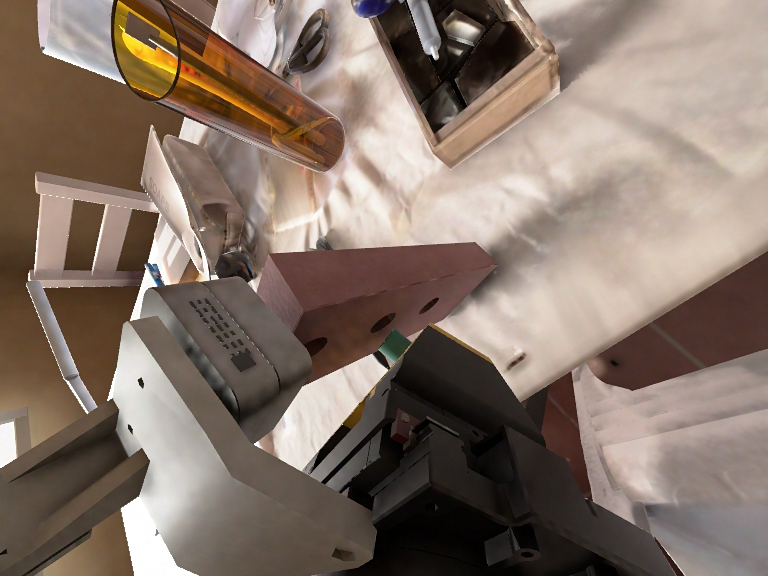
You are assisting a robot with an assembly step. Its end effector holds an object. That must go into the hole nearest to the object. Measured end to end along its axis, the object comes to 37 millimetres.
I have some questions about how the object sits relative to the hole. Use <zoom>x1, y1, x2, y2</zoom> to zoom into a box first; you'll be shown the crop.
<zoom>350, 280, 450, 380</zoom>
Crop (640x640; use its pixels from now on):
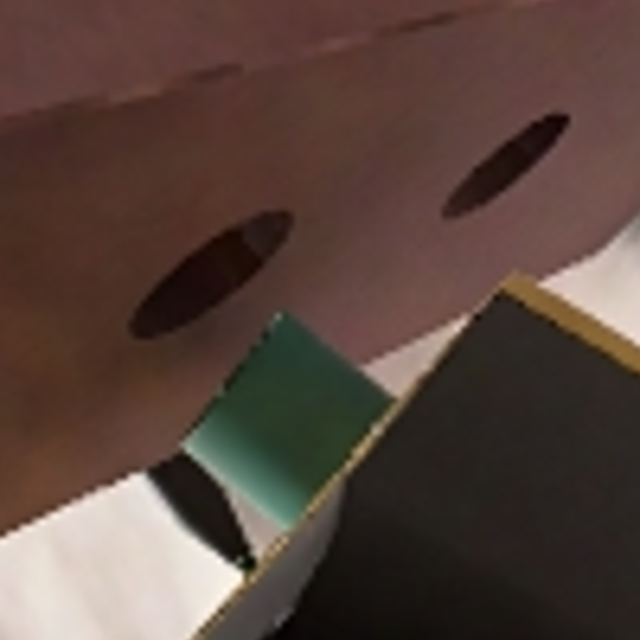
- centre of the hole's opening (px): (212, 275)
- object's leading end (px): (231, 374)
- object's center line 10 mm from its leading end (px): (320, 446)
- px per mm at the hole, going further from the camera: 3.3
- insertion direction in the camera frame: [-0.58, -0.72, 0.38]
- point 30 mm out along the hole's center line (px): (434, 570)
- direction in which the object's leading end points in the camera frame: [-0.78, -0.61, 0.11]
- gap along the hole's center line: 5.6 mm
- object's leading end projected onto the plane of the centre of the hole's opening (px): (194, 324)
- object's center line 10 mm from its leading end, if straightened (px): (298, 466)
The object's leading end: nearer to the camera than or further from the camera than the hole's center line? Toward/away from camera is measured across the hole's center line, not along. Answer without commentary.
further
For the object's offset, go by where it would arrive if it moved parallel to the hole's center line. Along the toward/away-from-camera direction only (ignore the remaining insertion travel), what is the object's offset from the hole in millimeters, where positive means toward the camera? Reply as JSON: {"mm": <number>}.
{"mm": -9.0}
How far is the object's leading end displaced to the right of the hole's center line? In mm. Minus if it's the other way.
-3.8
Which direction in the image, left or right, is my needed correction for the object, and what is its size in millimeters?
Right, 3.8 mm
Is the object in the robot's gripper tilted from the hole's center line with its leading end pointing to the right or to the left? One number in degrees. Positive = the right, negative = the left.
-14
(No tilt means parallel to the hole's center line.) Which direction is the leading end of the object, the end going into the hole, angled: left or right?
left
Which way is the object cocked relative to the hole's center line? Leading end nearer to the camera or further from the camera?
nearer
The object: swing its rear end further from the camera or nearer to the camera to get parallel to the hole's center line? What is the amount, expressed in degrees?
14° nearer
